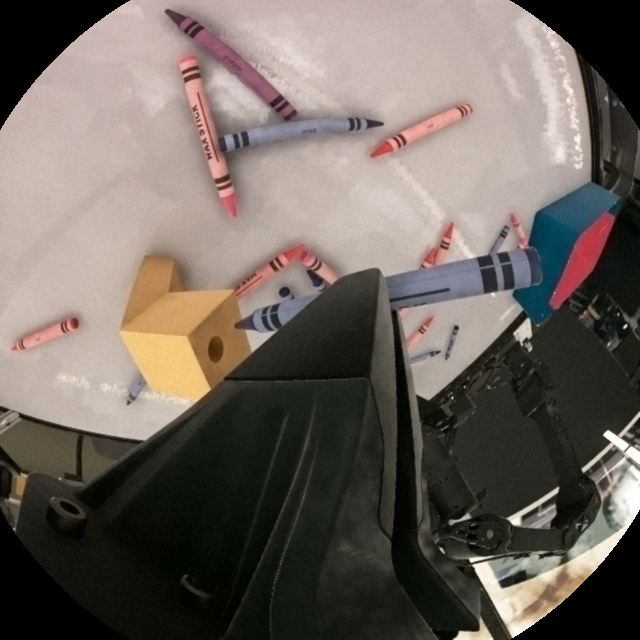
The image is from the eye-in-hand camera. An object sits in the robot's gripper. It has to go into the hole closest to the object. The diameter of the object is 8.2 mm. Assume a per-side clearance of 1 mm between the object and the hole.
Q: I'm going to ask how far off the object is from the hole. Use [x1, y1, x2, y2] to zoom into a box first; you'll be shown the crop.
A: [190, 270, 330, 410]
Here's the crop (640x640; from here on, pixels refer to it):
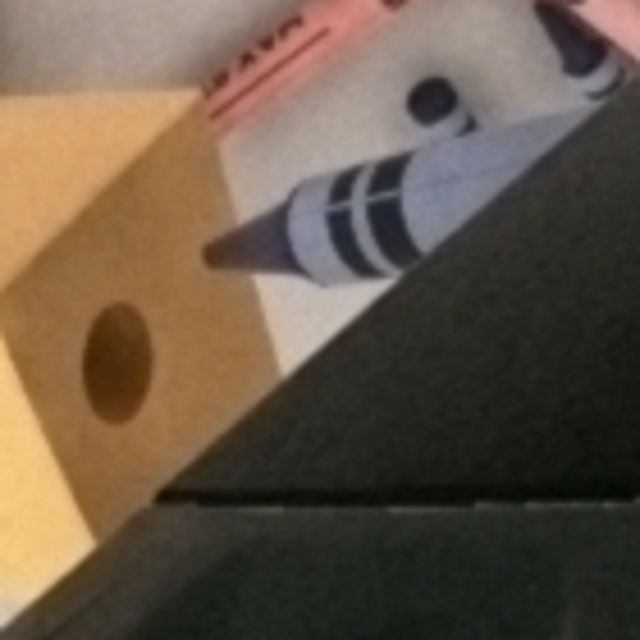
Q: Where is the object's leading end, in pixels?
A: (210, 256)
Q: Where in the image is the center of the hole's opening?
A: (119, 363)
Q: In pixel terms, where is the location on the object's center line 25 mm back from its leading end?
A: (440, 206)
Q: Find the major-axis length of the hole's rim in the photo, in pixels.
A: 124 px
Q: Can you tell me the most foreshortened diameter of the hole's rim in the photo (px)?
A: 70 px
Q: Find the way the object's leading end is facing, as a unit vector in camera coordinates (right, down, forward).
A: [-0.82, 0.15, 0.55]
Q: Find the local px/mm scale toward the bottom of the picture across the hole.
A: 12.3
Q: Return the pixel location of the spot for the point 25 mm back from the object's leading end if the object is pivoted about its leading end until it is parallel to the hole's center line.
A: (507, 266)
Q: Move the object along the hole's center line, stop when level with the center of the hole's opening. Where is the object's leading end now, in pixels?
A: (138, 254)
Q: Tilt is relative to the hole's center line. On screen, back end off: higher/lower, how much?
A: Higher, 8°
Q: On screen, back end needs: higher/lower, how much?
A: Lower, 8°
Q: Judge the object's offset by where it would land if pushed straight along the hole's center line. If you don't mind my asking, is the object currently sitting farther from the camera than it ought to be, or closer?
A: farther
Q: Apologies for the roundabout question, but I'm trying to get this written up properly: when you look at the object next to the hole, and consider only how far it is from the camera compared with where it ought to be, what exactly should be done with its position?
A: Move it closer to the camera
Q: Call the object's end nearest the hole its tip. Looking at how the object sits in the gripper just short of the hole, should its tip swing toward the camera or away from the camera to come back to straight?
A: Its tip should swing 22° toward the camera.
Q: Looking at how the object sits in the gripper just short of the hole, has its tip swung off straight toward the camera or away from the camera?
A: Its tip has swung 22° away from the camera.
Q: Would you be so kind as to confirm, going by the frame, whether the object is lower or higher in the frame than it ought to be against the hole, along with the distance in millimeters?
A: Higher, 9 mm
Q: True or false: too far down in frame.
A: False
